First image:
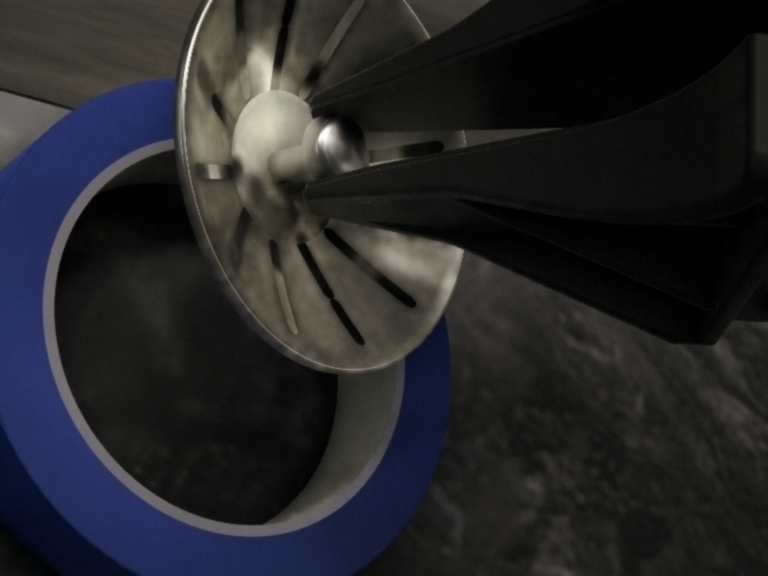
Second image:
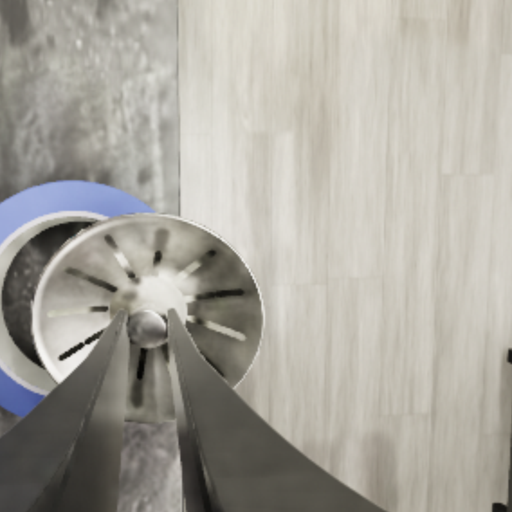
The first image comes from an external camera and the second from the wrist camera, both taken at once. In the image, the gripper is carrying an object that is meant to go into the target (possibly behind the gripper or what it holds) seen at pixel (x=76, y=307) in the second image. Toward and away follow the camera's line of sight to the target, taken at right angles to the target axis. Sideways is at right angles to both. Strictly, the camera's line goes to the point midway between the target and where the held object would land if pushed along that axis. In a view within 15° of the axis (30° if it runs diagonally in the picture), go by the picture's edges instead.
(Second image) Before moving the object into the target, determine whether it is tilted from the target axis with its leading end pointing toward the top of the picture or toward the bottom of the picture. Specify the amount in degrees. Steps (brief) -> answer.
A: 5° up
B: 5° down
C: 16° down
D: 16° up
Leading end at (148, 309)
10 mm back along its center line: (147, 321)
If it were straight, that would be at (149, 314)
The difference has a component of 7.5 px toward the bottom of the picture
At about 2.67 px/mm, that's 7.5 / 2.67 = 2.8 mm
Its tail end leans asin(2.8 / 10) = 16° that way, so its leading end points toward the top of the picture
Final answer: D

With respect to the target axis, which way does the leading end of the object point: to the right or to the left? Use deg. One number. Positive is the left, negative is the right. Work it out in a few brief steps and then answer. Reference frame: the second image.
Leading end at (148, 309)
10 mm back along its center line: (147, 321)
If it were straight, that would be at (149, 314)
The difference has a component of 2.2 px to the left
At about 2.69 px/mm, that's 2.2 / 2.69 = 0.8 mm
Its tail end leans asin(0.8 / 10) = 5° that way, so its leading end points to the right
Final answer: -5

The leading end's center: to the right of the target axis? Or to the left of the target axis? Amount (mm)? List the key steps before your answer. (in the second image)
Leading end at (148, 309), target at (76, 307)
Gap along the axis ≈ 13.9 mm
Pushed straight in, it lands at (145, 304)
Its miss has a component of 69.6 px to the right
Scale that way ≈ 2.34 px/mm
Offset = 69.6 / 2.34 = 29.7 mm
Final answer: 29.7 mm right

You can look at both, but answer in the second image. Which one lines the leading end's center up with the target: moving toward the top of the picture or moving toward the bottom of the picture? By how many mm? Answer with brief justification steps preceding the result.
Leading end at (148, 309), target at (76, 307)
Gap along the axis ≈ 13.9 mm
Pushed straight in, it lands at (145, 304)
Its miss has a component of 1.8 px toward the top of the picture
Scale that way ≈ 2.3 px/mm
Offset = 1.8 / 2.3 = 0.8 mm
Final answer: 0.8 mm down
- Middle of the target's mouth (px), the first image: (236, 331)
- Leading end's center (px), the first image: (277, 169)
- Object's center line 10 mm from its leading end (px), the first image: (315, 161)
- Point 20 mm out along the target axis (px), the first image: (290, 305)
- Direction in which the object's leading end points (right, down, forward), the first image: [-0.77, 0.11, 0.62]
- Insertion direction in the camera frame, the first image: [-0.57, 0.26, 0.78]
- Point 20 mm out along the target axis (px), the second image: (69, 315)
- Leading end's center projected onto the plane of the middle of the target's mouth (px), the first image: (242, 190)
